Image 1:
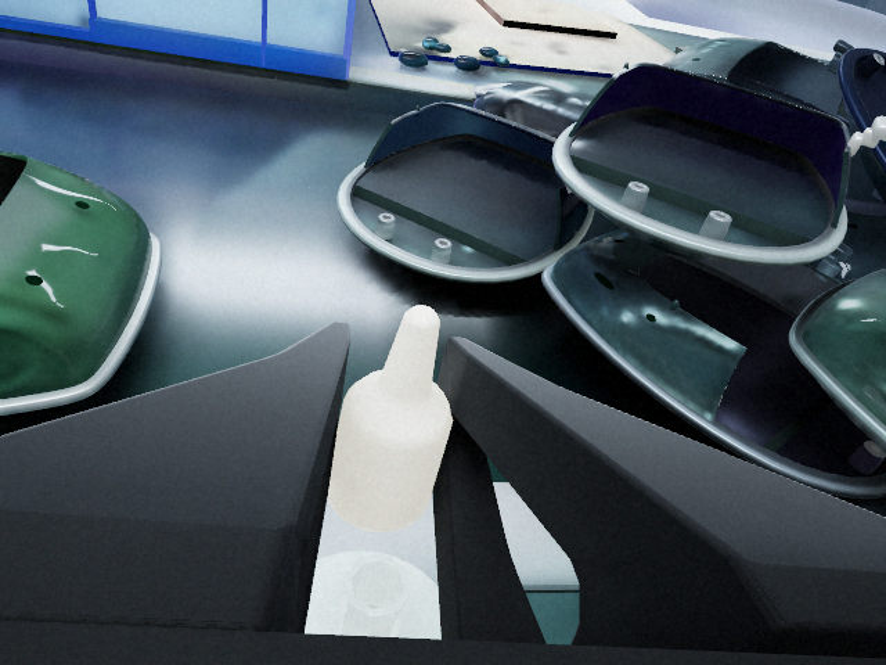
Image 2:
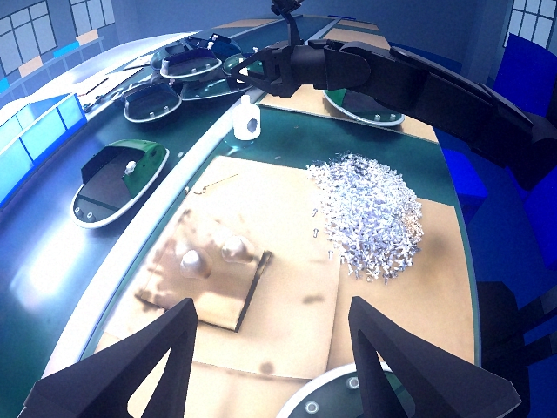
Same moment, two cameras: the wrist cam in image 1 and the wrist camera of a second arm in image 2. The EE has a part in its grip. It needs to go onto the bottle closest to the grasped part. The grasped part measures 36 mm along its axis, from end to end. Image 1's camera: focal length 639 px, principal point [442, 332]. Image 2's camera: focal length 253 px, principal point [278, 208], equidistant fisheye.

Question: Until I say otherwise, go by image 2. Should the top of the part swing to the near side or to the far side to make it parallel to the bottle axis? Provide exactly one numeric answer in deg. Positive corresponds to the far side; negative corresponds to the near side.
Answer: -1

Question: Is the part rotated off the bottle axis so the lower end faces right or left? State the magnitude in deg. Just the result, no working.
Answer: 1° right

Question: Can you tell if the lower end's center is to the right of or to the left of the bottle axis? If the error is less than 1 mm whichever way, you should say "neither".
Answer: Left

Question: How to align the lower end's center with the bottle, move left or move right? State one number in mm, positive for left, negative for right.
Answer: -2.0

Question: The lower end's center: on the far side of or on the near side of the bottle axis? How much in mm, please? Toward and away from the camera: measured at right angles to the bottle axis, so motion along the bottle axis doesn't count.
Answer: 2.7 mm to the near side

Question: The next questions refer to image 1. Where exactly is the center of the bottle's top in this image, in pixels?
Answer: [377, 583]

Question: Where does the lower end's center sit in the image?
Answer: [378, 487]

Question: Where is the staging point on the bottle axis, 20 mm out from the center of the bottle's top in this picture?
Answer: [391, 523]

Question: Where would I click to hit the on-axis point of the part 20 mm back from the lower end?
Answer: [397, 399]

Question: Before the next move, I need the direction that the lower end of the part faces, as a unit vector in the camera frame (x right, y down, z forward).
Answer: [-0.19, 0.78, 0.59]

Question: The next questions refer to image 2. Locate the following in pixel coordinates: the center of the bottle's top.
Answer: [245, 96]

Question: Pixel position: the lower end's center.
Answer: [242, 80]

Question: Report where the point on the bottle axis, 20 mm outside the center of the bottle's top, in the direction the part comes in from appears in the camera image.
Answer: [244, 85]

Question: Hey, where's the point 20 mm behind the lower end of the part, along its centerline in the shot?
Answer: [241, 68]

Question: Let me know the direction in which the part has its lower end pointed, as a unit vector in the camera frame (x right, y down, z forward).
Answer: [0.03, 0.68, 0.73]

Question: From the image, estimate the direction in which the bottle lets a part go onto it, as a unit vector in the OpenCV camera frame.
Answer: [0.00, 0.67, 0.74]

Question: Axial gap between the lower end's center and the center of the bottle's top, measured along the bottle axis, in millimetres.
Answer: 28.9 mm

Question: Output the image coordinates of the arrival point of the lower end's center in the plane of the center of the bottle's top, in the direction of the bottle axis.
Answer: [243, 97]

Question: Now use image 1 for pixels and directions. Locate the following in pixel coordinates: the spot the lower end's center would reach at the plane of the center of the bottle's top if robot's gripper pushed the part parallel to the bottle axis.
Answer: [359, 580]
